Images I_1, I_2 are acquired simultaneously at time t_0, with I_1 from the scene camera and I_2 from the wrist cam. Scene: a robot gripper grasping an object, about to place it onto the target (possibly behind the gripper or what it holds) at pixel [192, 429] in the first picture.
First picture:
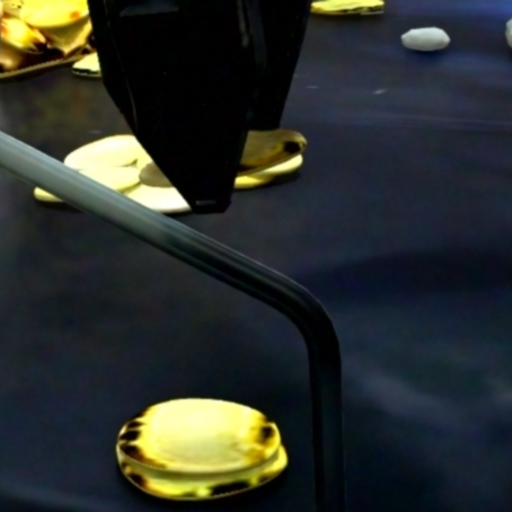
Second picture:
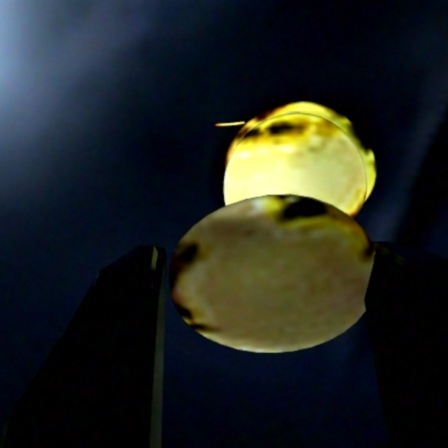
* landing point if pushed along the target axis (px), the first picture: [224, 420]
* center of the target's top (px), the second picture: [294, 189]
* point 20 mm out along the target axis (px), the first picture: [191, 337]

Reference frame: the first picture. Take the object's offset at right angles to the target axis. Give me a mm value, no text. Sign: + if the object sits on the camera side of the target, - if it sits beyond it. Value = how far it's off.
-4

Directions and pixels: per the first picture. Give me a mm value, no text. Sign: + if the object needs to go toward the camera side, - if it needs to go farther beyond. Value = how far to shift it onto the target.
4
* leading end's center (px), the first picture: [223, 167]
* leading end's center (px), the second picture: [273, 274]
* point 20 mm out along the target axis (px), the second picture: [298, 223]
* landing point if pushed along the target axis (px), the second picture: [270, 169]

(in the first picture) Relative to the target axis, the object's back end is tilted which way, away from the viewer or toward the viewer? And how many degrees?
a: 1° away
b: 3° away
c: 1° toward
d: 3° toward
b

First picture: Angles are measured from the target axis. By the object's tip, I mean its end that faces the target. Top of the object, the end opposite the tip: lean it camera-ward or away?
Camera-ward

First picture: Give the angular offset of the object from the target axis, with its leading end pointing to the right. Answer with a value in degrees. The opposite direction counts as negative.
11

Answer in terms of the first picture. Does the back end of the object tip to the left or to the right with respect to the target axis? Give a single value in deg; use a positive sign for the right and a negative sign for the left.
-11
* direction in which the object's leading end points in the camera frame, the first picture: [0.22, 0.91, 0.34]

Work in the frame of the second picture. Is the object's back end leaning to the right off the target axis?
no

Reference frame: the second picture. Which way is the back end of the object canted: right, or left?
It's canted left.

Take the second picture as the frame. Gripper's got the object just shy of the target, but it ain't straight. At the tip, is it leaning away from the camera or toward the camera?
Toward

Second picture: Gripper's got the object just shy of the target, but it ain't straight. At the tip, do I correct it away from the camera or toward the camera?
Away
